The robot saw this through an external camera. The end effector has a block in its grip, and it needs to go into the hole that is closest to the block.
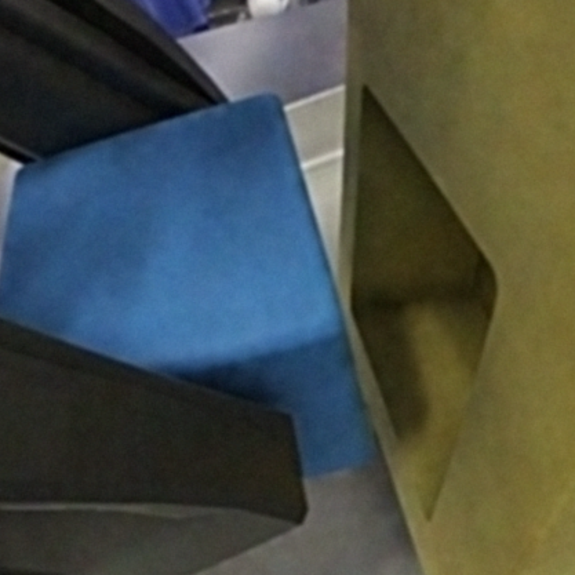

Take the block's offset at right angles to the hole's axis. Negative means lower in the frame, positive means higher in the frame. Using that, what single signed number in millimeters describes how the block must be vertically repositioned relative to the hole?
-3.5 mm

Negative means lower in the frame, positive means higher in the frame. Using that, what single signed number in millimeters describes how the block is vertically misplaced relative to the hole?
+3.5 mm

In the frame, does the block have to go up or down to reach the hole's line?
It has to go down in the frame.

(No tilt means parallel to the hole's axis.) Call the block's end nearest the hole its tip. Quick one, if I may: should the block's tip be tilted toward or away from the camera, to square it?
Away

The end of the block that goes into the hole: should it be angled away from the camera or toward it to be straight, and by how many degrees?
Away from the camera, 10°

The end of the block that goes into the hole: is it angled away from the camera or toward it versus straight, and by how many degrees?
Toward the camera, 10°

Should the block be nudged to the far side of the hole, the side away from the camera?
No

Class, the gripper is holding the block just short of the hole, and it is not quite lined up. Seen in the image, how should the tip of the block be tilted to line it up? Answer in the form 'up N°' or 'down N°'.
down 8°

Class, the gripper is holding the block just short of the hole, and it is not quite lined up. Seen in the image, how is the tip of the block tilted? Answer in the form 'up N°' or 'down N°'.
up 8°
